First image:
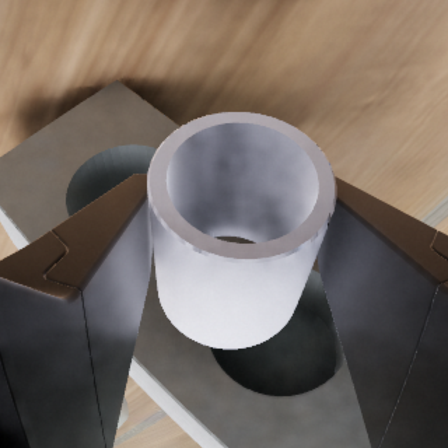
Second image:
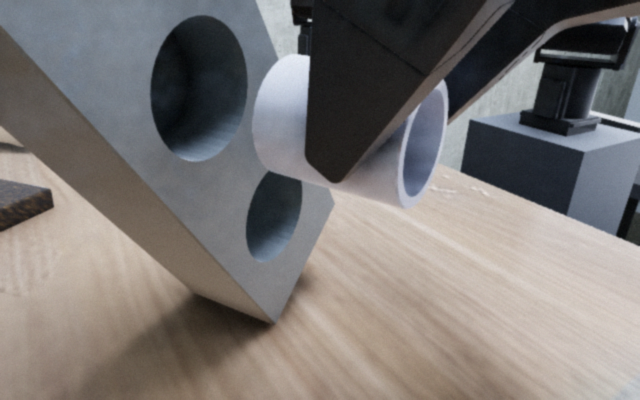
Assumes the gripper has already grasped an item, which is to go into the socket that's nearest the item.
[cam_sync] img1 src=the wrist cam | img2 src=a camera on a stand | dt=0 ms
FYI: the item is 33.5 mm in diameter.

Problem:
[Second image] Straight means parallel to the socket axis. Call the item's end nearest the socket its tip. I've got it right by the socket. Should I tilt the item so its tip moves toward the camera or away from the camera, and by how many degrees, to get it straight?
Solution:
Tip toward the camera, 3.1°
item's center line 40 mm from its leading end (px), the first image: [242, 180]
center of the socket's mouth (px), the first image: [280, 326]
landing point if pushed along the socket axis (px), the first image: [228, 313]
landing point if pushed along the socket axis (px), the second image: [235, 105]
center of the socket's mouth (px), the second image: [205, 91]
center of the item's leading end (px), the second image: [288, 115]
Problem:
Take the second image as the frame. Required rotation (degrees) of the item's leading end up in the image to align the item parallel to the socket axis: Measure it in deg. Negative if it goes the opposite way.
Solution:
-1.3
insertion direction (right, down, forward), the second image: [-0.88, -0.23, 0.42]
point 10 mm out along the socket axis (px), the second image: [234, 96]
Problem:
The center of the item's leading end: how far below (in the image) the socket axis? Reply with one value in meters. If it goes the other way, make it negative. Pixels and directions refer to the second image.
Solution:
+0.0024
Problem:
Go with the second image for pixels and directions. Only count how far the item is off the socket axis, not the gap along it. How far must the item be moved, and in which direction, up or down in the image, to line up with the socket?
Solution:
2.4 mm up
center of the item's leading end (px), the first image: [228, 283]
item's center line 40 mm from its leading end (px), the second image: [422, 143]
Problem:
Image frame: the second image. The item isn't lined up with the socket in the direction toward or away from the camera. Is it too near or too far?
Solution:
Too far
